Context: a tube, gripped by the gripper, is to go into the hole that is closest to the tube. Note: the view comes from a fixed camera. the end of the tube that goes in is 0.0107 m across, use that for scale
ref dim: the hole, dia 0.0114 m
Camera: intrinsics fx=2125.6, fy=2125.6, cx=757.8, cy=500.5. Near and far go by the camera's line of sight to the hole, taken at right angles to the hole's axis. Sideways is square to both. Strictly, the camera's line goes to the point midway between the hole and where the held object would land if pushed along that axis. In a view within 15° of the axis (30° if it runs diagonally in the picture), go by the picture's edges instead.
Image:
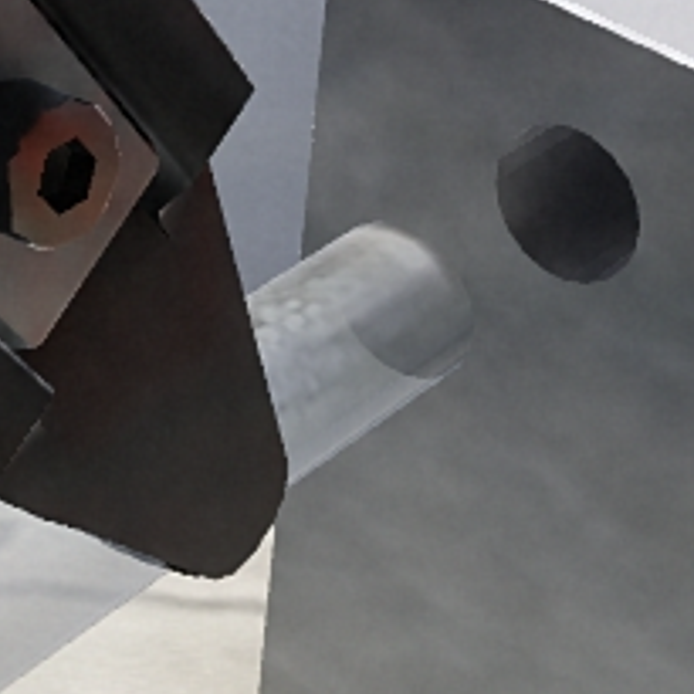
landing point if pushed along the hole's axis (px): [534, 213]
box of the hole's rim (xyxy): [496, 124, 639, 282]
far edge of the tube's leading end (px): [353, 334]
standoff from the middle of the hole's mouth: 15.1 mm
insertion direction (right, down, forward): [0.47, -0.47, 0.75]
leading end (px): [402, 301]
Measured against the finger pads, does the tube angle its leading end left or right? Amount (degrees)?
left, 1°
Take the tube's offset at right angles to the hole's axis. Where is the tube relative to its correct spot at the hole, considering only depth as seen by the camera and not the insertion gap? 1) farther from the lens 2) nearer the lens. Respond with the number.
1
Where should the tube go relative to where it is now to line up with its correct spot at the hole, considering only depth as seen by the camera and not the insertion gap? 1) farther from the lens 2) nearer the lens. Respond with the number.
2
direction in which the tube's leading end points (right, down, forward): [0.47, -0.47, 0.75]
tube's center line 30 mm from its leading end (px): [62, 528]
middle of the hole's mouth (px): [566, 204]
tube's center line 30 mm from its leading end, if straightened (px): [61, 527]
